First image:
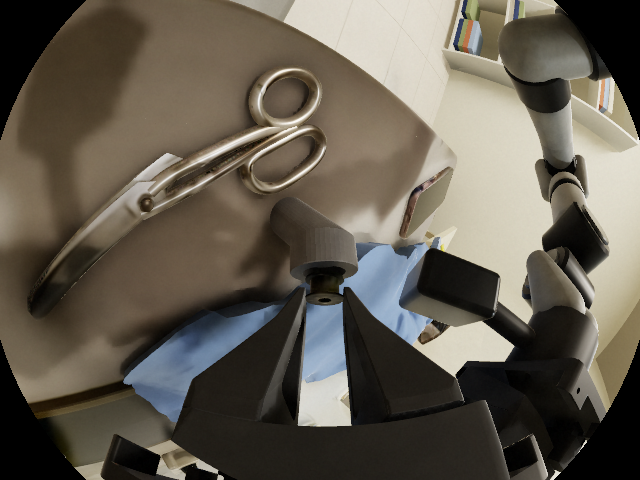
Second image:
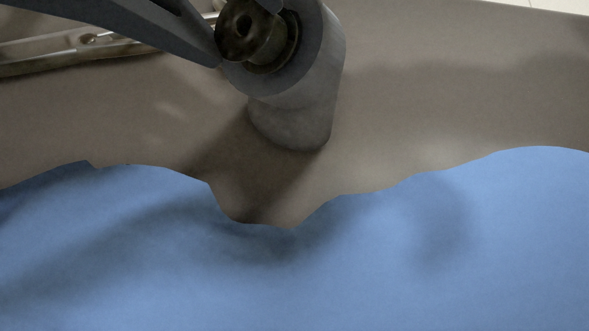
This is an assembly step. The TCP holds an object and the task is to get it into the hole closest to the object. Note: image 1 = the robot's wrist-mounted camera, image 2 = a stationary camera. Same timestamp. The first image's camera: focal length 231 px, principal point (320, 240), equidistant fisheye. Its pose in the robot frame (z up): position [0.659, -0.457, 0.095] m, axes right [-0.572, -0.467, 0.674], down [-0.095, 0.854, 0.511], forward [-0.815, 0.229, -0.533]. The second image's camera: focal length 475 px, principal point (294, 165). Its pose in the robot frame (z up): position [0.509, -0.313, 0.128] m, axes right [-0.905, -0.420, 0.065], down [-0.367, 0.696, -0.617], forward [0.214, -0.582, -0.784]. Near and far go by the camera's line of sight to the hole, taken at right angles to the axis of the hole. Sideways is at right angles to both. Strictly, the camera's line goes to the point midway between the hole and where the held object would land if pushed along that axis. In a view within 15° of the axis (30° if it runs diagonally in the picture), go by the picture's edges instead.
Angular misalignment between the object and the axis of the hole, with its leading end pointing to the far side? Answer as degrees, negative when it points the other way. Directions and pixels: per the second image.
-8.0
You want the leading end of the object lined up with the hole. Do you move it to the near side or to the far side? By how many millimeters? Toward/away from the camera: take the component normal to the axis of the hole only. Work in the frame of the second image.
2.4 mm to the far side
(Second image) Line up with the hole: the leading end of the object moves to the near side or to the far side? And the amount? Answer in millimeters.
2.4 mm to the far side
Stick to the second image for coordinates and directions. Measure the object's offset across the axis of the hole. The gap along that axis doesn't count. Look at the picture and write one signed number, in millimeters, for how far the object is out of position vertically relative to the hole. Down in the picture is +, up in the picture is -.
+0.8 mm
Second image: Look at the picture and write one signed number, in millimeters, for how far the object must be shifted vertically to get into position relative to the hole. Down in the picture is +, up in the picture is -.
-0.8 mm
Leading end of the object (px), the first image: (324, 279)
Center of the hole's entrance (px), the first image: (324, 273)
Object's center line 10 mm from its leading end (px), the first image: (324, 297)
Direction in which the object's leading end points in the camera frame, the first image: [0.01, -0.84, 0.55]
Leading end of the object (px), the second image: (268, 40)
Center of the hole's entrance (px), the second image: (268, 37)
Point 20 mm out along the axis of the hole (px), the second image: (228, 11)
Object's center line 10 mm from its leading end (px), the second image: (245, 26)
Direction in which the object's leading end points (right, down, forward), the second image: [0.54, 0.16, 0.82]
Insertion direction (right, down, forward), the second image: [0.45, 0.09, 0.89]
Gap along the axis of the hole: 2.5 mm
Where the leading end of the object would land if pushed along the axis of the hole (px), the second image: (272, 43)
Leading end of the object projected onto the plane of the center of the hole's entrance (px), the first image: (324, 274)
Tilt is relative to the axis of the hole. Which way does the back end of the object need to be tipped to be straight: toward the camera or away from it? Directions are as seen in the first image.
The back end needs to be tipped away from the camera.
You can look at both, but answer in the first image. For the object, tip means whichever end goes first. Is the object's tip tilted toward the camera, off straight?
No.
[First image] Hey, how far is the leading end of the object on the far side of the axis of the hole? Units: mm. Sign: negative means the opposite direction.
+2.6
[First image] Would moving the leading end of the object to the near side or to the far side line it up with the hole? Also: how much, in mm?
2.6 mm to the near side
